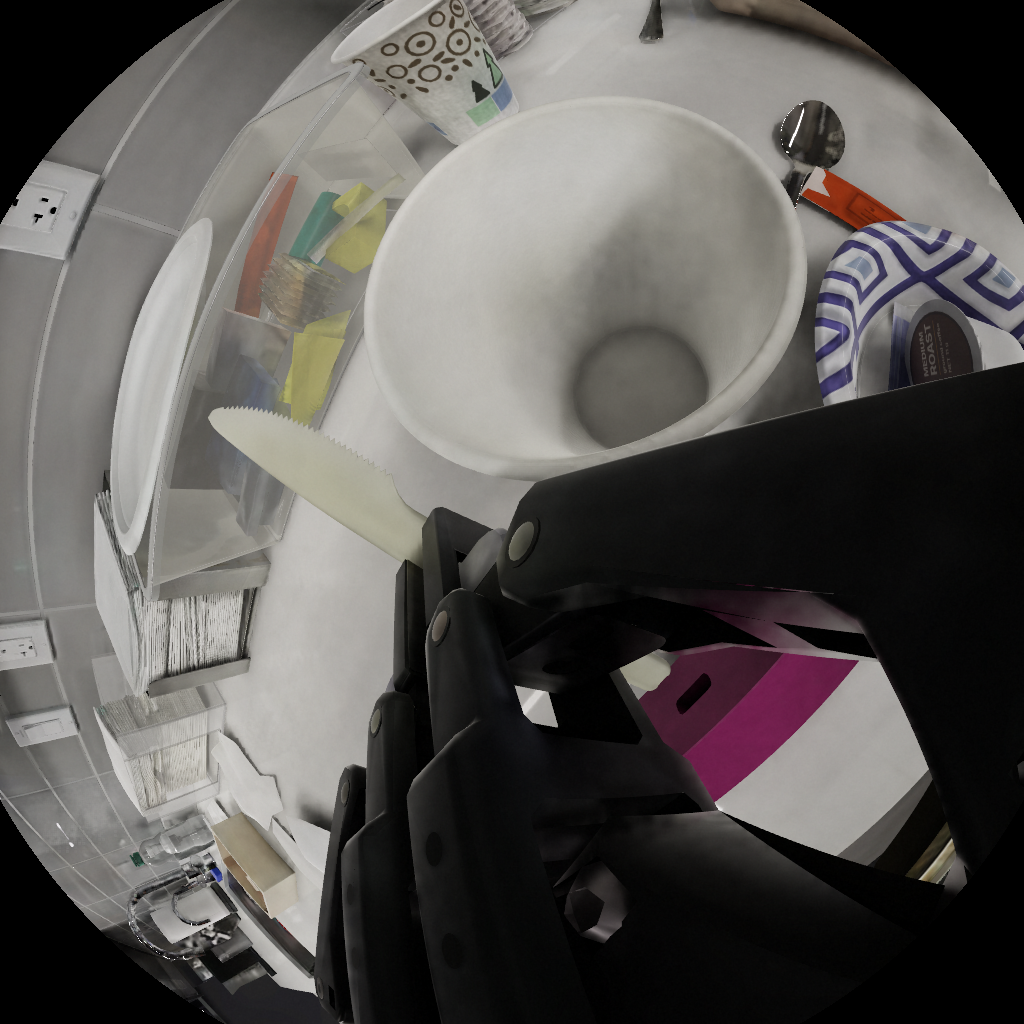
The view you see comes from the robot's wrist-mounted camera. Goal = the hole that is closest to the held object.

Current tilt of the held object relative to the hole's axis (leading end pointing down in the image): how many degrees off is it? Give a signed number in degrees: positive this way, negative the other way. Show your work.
Leading end at (661, 678)
50 mm back along its center line: (511, 597)
If it were straight, that would be at (511, 598)
The difference has a component of 0.8 px up in the image
At about 4.07 px/mm, that's 0.8 / 4.07 = 0.2 mm
Its rear end leans asin(0.2 / 50) = 0° that way
So: 0

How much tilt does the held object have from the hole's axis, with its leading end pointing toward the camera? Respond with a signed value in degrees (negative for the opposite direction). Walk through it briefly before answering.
If it were straight, the held object would be seen about 54° from end-on
It's seen about 55° from end-on
Its rear end leans 55 - 54 = 1° away from the camera, so its leading end points toward the camera
So: 1

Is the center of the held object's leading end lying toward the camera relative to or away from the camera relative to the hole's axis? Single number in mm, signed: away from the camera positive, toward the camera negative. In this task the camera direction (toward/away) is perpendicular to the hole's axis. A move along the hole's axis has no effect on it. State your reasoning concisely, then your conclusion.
Leading end at (661, 678), hole at (693, 693)
Gap along the axis ≈ 17.2 mm
Pushed straight in, it lands at (700, 697)
Its miss has a component of 8.5 px toward the camera
Scale that way ≈ 2.04 px/mm
Offset = 8.5 / 2.04 = 4.2 mm
So: -4.2

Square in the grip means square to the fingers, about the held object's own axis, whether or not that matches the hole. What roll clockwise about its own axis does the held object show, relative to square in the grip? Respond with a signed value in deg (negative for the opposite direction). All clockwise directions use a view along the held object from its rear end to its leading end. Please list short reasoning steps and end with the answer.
Across its leading end, its midline runs from (650, 690) to (673, 667)
Square in the fingers, that would run from (650, 690) to (673, 667)
So it's rolled about 0°
So: 0
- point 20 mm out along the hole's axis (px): (647, 671)
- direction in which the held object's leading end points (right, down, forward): [0.85, 0.52, 0.09]
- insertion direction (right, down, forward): [0.85, 0.52, 0.10]
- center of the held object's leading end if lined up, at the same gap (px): (654, 674)
